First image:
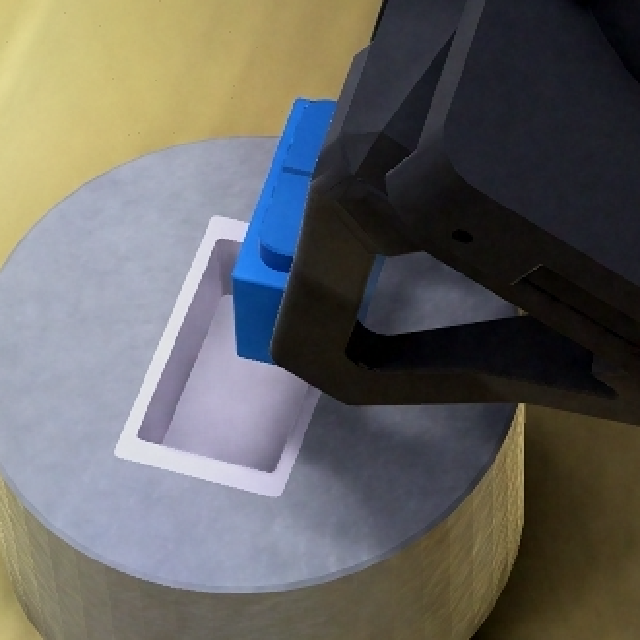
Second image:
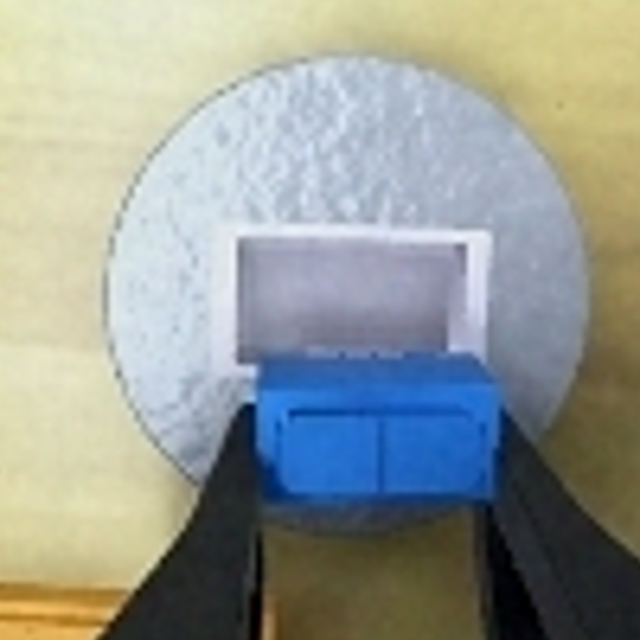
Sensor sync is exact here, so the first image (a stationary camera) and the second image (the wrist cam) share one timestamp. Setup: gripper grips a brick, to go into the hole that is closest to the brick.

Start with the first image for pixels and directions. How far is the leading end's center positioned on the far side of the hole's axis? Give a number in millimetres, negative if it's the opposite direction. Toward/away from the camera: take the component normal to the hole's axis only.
-2.9
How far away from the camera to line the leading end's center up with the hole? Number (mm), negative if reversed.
2.9
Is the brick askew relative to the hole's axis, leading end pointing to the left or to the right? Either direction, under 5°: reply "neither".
neither
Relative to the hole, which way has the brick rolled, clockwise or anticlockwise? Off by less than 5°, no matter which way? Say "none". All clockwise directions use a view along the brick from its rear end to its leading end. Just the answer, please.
none
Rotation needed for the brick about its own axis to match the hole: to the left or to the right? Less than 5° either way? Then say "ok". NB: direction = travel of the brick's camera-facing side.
ok
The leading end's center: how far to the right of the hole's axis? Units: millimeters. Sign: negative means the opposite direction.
11.4
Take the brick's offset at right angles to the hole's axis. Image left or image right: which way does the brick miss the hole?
Image right
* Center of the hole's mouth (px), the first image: [245, 353]
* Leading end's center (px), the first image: [321, 277]
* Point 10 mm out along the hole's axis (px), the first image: [241, 313]
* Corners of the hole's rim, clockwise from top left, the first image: [218, 236], [353, 269], [274, 474], [134, 438]
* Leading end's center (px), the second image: [368, 407]
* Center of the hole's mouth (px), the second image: [350, 303]
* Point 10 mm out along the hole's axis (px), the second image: [355, 313]
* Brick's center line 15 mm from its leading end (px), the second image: [376, 436]
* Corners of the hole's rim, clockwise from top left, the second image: [237, 234], [468, 243], [460, 370], [234, 363]
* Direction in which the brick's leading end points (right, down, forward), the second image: [-0.12, -0.17, 0.98]
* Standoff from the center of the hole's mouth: 21.3 mm
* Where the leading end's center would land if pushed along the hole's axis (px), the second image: [357, 375]
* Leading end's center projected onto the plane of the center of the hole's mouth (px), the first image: [326, 363]
